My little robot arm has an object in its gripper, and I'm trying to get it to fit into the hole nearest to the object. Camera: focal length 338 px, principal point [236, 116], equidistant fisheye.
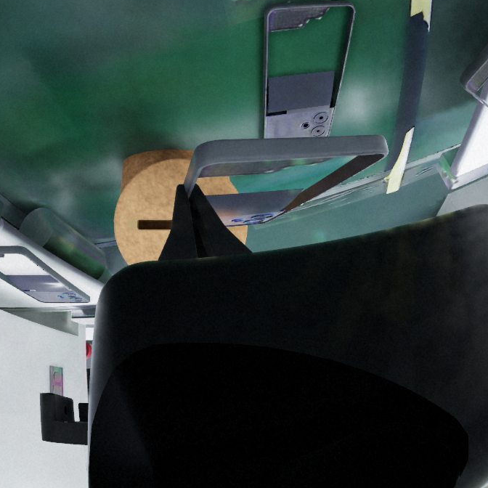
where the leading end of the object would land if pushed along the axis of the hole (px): [213, 223]
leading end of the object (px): [220, 223]

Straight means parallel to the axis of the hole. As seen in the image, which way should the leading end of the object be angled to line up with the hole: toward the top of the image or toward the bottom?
top

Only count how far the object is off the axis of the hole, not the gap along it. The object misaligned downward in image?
No

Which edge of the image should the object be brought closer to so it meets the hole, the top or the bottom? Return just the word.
bottom

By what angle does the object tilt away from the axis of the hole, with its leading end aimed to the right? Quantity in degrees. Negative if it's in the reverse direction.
0
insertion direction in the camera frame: [-0.23, 0.32, 0.92]
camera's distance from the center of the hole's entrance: 30.1 cm

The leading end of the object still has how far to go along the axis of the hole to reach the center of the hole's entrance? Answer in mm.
Can't tell exactly from nearly end-on: probably 19 to 50 mm. A side view would settle it.
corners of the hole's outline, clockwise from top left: [137, 219], [224, 218], [225, 228], [137, 229]

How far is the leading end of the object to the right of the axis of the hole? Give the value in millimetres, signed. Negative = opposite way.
28.0

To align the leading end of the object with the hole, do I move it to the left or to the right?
left

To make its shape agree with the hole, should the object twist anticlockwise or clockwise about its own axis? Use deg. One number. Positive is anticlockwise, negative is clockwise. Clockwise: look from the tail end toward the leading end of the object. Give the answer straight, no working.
-2
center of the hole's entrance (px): [181, 224]
